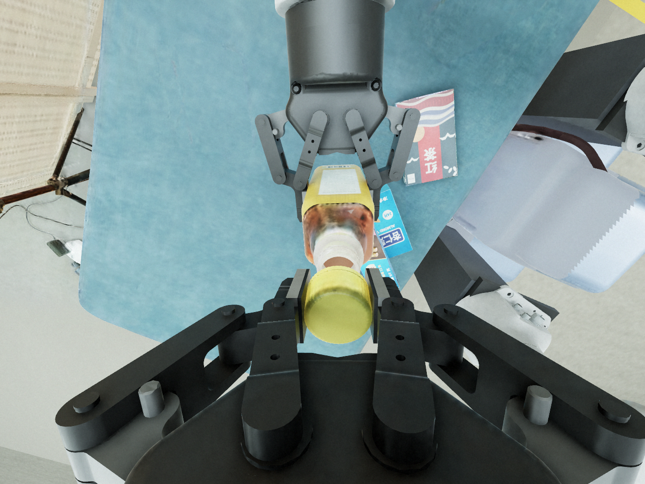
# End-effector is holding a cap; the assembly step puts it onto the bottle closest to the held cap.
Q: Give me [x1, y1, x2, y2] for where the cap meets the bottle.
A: [280, 230, 410, 360]
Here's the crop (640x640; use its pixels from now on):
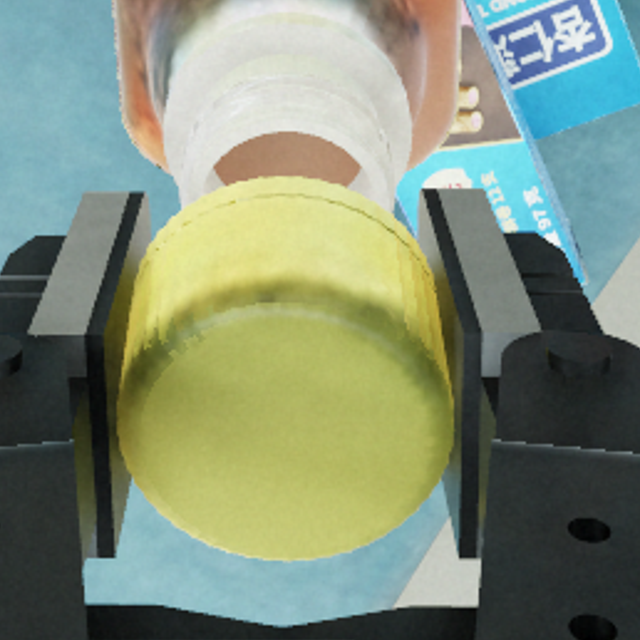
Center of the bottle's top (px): (287, 209)
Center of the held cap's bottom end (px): (284, 303)
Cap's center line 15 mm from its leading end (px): (284, 396)
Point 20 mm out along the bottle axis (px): (287, 303)
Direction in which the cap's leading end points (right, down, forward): [0.04, -0.42, 0.90]
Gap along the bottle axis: 28.8 mm
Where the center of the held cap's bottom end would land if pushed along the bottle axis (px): (284, 166)

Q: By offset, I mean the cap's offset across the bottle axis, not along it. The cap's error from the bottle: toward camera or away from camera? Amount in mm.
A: Toward camera, 6.0 mm.

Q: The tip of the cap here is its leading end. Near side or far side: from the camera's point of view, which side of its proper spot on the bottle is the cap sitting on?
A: Near side
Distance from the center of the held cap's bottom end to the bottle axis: 6.1 mm
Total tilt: 0°
